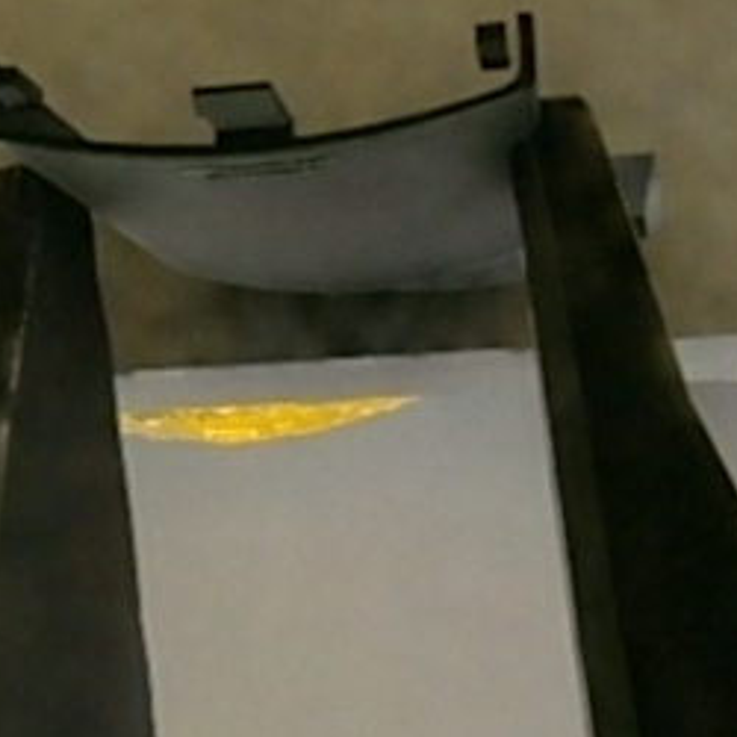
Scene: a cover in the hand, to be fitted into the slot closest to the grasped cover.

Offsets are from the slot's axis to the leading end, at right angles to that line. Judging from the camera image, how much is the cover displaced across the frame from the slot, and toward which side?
9.4 mm toward the left
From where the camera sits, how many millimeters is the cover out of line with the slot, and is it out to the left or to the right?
9.4 mm, to the left
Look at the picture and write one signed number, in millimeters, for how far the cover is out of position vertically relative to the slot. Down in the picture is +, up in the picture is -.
+2.5 mm
